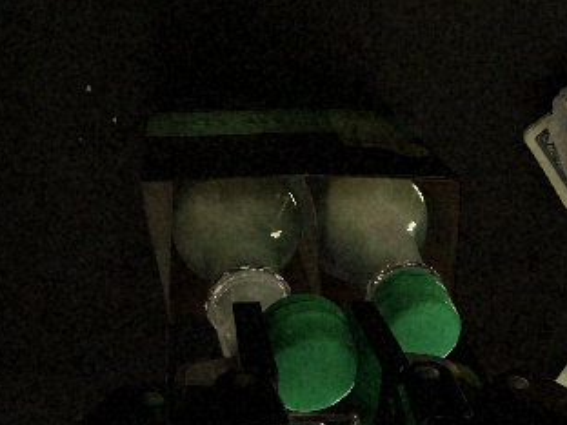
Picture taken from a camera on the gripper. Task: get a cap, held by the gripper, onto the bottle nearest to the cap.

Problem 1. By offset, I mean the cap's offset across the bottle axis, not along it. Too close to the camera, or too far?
Too close.
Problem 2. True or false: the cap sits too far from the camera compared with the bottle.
False
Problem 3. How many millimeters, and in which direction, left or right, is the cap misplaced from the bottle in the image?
13 mm, right
